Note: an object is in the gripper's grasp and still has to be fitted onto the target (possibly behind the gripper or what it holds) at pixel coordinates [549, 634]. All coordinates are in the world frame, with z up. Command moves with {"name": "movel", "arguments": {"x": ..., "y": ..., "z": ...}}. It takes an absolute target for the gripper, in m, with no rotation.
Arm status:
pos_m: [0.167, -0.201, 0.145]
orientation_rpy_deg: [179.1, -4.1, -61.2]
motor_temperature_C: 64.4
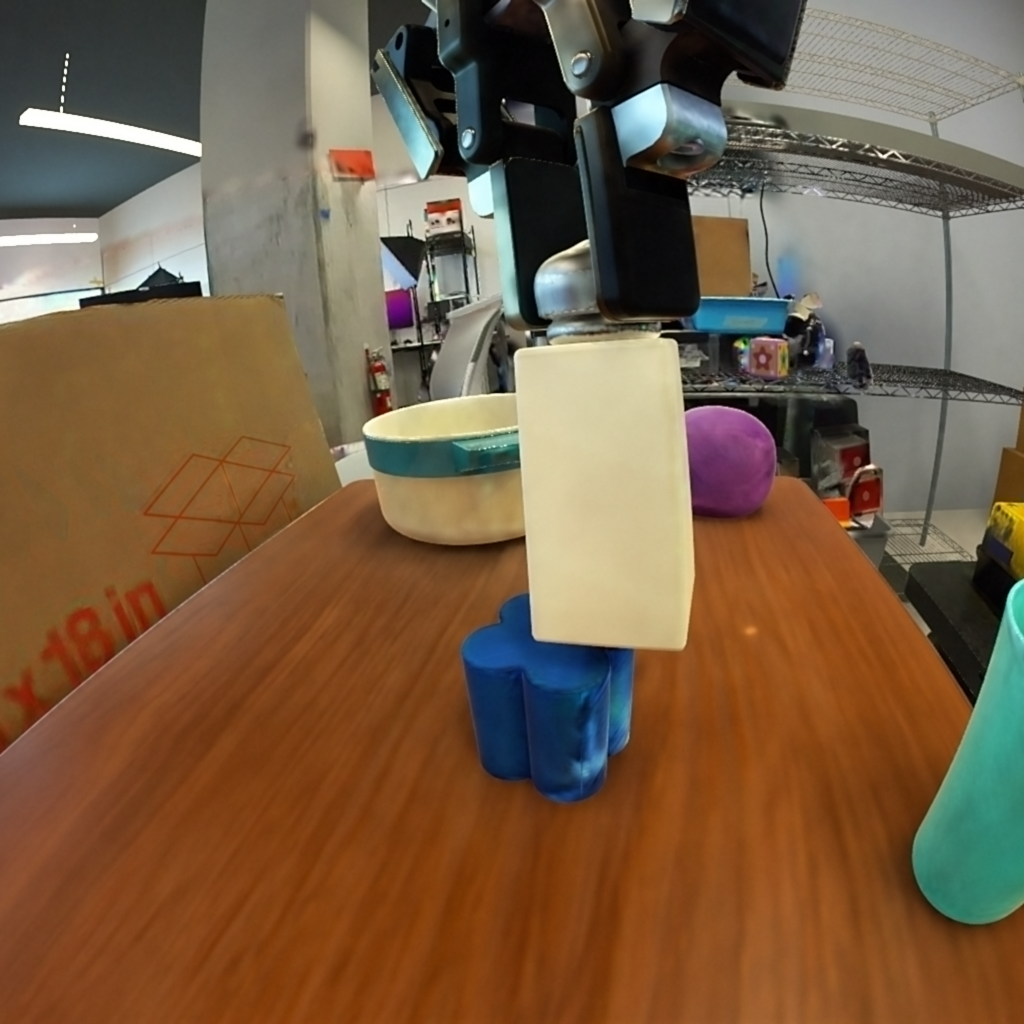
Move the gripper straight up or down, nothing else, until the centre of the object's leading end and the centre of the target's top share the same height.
{"name": "movel", "arguments": {"x": 0.167, "y": -0.201, "z": 0.136}}
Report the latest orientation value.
[179.1, -4.1, -61.2]
